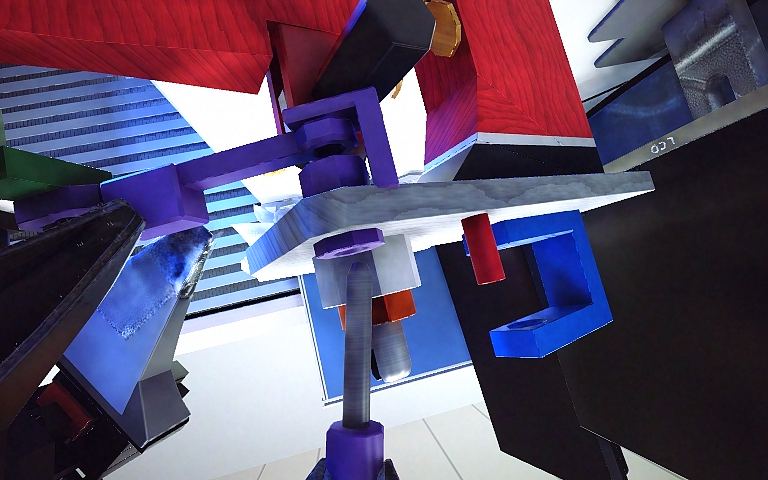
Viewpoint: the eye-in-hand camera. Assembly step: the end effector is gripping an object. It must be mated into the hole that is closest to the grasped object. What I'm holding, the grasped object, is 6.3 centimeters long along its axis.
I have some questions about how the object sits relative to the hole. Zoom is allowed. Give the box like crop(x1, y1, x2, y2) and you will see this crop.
crop(270, 210, 460, 400)
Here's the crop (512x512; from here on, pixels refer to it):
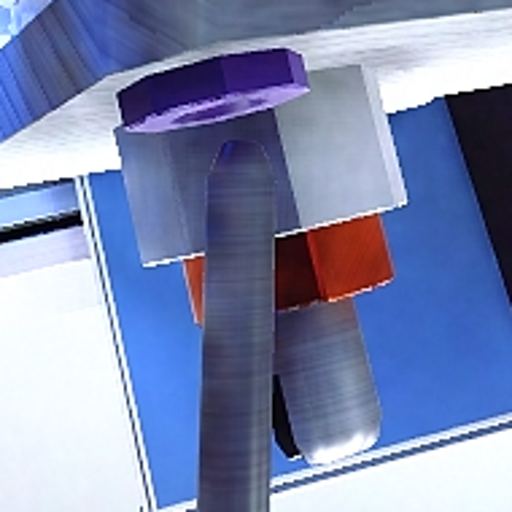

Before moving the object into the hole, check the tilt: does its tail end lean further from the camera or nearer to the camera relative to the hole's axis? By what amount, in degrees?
nearer, 3.5 degrees

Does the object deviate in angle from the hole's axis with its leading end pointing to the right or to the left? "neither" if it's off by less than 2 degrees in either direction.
right

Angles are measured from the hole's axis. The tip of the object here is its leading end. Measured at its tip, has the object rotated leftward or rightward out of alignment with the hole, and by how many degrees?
Rightward, 14.2°

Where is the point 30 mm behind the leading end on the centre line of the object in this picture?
x=235, y=452

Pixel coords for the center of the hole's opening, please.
x=219, y=111

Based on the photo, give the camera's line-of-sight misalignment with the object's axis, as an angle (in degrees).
82.2 degrees

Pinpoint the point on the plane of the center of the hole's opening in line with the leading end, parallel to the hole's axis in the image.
x=234, y=107

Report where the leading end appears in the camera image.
x=242, y=142

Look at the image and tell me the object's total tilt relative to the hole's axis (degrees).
14.6 degrees
